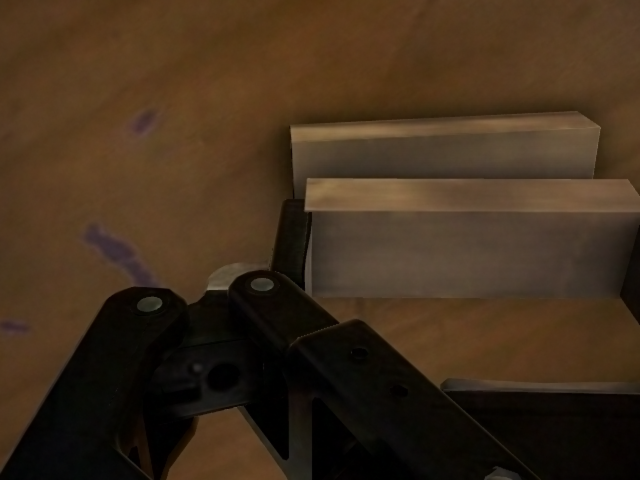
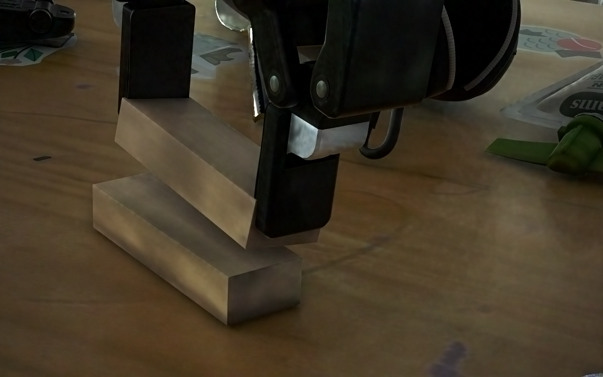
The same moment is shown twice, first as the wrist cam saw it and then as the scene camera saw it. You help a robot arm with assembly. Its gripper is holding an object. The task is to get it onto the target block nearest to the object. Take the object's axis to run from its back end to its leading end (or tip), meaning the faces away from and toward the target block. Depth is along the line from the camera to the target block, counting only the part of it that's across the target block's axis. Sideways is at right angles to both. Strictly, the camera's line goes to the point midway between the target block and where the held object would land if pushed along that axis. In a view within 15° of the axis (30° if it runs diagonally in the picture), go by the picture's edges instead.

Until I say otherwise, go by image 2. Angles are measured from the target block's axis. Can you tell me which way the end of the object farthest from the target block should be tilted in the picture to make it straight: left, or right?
Left

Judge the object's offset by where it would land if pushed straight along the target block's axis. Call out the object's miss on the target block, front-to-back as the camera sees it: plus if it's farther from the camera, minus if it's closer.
+6.8 mm

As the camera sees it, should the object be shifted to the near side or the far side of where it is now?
the near side

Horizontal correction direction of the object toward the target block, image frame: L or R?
L
